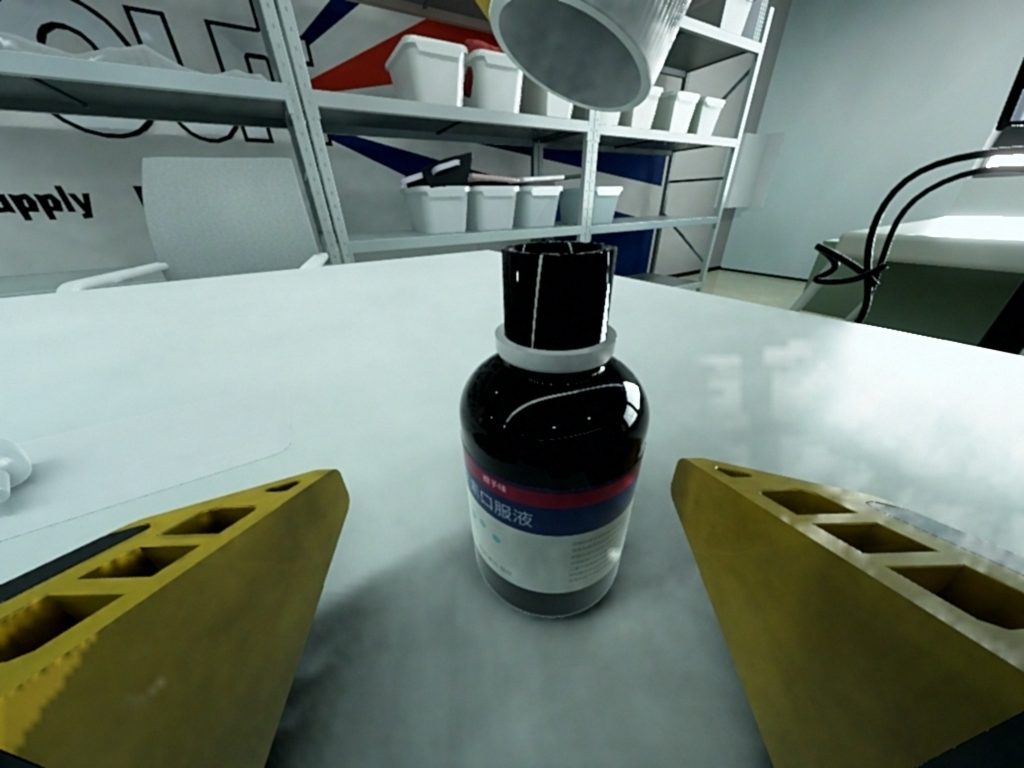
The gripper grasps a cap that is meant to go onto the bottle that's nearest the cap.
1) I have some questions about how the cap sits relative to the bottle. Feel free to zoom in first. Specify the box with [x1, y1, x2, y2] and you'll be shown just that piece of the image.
[380, 0, 730, 350]
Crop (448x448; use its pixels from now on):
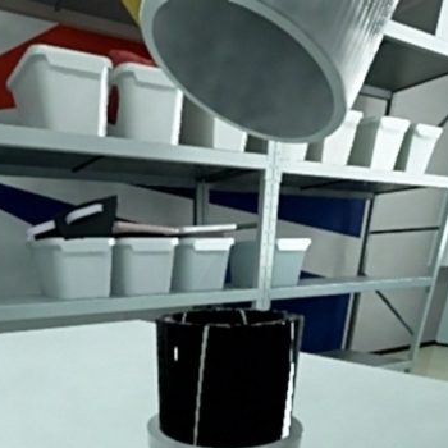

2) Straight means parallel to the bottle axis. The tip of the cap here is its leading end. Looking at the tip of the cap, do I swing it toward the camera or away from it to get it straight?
Away

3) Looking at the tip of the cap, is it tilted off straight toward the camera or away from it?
Toward

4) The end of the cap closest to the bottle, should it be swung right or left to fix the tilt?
It should be swung right.

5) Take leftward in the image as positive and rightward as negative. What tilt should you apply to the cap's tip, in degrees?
-22°

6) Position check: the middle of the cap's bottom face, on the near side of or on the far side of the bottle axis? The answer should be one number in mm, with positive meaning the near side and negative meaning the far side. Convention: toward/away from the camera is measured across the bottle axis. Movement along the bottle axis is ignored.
1.5
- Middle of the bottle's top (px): (228,316)
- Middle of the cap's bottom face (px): (242,79)
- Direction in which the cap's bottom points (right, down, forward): [-0.37, 0.86, 0.36]
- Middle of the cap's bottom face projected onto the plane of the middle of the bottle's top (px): (231,317)
